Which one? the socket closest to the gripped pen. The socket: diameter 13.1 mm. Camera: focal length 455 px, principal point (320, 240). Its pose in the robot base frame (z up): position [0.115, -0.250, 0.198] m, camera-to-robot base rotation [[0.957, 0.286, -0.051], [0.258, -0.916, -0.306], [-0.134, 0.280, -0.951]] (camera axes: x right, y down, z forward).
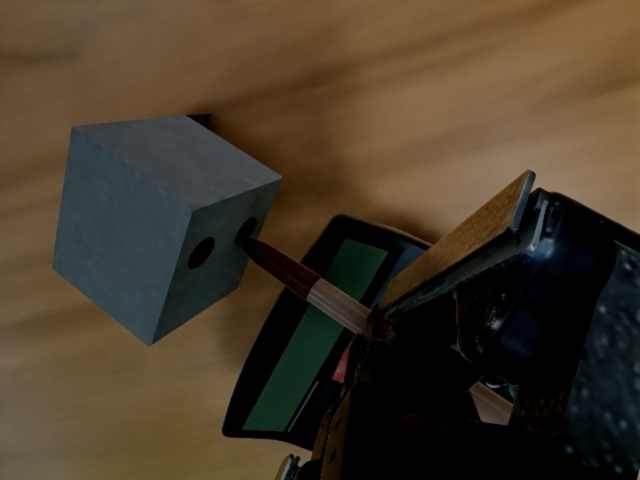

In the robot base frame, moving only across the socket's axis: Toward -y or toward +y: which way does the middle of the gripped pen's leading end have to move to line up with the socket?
+y
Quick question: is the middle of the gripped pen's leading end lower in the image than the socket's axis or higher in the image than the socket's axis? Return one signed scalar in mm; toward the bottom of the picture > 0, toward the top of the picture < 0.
4
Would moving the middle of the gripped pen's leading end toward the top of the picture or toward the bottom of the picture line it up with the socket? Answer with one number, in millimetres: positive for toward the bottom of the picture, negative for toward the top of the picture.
-4
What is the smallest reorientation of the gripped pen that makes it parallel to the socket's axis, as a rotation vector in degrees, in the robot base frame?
[1, 2, -2]
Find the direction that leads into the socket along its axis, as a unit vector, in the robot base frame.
[-0.94, 0.21, -0.25]
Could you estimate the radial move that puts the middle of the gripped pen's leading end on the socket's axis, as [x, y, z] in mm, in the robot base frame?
[1.1, 3.0, -1.7]
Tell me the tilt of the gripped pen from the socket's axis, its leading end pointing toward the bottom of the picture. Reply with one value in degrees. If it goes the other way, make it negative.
0.6
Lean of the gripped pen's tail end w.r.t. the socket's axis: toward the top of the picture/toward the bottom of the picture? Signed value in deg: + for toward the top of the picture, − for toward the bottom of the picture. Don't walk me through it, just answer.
0.6
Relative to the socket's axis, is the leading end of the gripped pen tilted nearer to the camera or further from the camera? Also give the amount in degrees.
further, 2.7°
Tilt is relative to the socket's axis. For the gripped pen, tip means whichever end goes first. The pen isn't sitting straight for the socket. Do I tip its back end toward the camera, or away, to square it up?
Away
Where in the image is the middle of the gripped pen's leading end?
(241, 240)
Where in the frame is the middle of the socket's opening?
(245, 231)
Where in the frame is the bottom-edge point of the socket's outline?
(235, 245)
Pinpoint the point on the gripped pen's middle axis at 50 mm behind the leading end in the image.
(350, 313)
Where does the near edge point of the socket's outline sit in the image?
(240, 227)
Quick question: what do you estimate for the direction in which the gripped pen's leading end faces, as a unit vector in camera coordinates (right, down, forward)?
[-0.81, -0.52, 0.27]
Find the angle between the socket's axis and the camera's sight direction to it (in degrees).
68.7°
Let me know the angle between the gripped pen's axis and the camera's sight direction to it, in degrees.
66.2°
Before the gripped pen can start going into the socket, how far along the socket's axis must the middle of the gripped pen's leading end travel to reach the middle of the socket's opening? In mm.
1 mm
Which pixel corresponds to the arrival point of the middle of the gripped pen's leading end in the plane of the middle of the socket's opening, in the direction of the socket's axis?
(239, 238)
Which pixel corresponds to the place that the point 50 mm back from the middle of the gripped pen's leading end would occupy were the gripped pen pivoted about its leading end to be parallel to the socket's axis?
(350, 315)
